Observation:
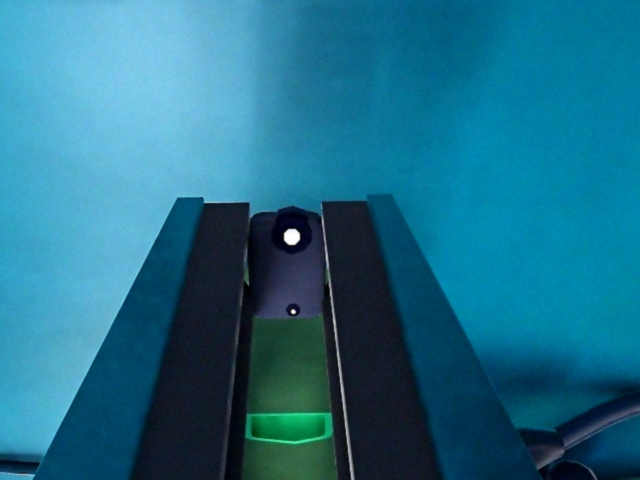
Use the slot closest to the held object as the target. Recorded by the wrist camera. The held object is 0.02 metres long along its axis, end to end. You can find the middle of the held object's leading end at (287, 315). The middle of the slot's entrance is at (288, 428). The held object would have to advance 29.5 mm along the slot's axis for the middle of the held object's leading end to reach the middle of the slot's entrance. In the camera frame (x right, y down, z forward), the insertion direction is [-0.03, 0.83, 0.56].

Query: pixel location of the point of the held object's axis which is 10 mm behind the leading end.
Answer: (287, 263)
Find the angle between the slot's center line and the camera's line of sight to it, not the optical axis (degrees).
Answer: 41
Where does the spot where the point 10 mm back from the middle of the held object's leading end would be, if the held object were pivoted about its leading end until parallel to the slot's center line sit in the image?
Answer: (288, 269)
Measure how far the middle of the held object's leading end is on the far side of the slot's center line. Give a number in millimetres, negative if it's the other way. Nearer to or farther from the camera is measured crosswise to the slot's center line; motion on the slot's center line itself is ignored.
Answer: -0.4
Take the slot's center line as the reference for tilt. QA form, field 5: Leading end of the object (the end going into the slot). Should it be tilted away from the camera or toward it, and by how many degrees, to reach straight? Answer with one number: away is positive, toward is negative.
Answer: 13°
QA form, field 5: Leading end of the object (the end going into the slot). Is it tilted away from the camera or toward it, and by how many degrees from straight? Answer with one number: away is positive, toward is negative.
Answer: -13°
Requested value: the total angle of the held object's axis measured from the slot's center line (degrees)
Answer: 13
